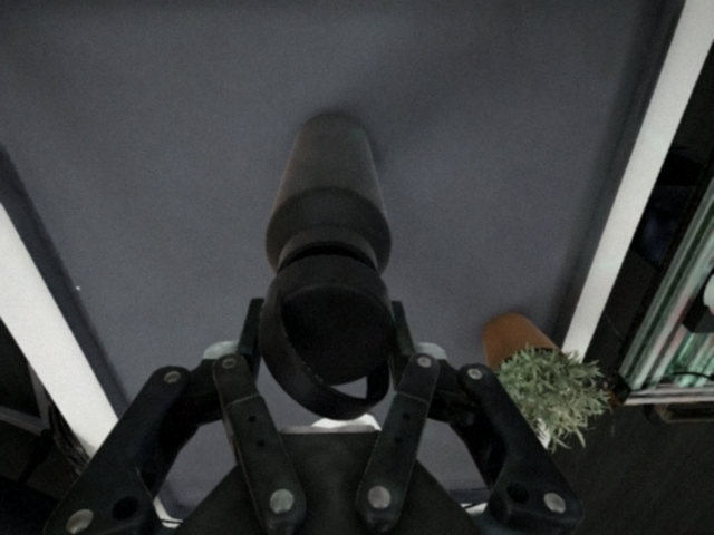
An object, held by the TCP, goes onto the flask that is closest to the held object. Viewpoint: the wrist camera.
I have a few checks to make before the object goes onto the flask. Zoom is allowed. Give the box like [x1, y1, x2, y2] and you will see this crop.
[190, 190, 480, 480]
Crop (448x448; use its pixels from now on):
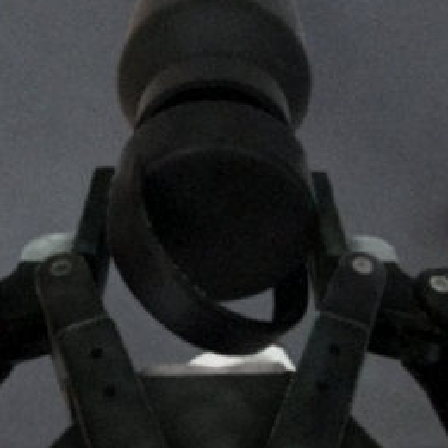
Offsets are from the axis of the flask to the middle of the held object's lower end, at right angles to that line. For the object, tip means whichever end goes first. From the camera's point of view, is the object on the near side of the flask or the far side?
The far side.
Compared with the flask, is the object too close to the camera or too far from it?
Too far
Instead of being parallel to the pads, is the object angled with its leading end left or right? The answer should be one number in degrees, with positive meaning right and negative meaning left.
0
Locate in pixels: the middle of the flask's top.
(213, 147)
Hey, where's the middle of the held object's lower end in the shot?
(213, 181)
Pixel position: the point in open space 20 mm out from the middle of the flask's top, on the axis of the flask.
(212, 186)
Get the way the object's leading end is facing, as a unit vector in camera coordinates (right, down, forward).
[-0.06, -0.54, 0.84]
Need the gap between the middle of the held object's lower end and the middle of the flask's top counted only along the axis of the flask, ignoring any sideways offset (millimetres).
13.3 mm
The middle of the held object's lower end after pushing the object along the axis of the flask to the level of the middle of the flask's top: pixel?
(214, 156)
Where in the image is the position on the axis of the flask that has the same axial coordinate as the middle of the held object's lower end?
(212, 172)
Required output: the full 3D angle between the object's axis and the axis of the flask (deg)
1°
